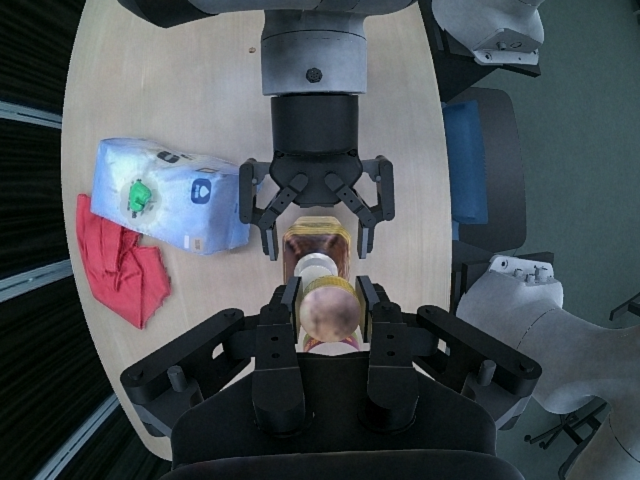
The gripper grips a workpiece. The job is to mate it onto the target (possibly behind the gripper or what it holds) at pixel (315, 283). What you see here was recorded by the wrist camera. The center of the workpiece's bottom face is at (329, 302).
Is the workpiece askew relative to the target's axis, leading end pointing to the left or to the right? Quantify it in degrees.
Right, 1.1 deg
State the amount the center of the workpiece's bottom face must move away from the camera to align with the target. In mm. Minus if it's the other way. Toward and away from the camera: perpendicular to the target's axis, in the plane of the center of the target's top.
-3.9
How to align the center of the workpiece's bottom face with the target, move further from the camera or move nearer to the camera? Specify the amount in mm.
Nearer, 3.9 mm
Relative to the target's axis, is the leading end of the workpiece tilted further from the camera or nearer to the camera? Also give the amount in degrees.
Further, 5.7 deg
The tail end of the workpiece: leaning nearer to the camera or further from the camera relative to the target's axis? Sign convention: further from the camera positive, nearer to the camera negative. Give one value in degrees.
-5.7
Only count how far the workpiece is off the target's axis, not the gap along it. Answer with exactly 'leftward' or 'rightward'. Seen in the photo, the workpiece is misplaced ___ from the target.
rightward
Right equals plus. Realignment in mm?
-7.8 mm
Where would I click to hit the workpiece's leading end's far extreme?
(330, 328)
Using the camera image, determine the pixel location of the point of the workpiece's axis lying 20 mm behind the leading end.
(330, 313)
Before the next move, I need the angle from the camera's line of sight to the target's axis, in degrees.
18.2 deg
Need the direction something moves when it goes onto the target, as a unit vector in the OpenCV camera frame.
[-0.01, -0.16, 0.99]
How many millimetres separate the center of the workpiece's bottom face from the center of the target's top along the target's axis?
23.5 mm
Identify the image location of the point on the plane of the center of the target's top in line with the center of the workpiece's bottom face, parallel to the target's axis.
(328, 289)
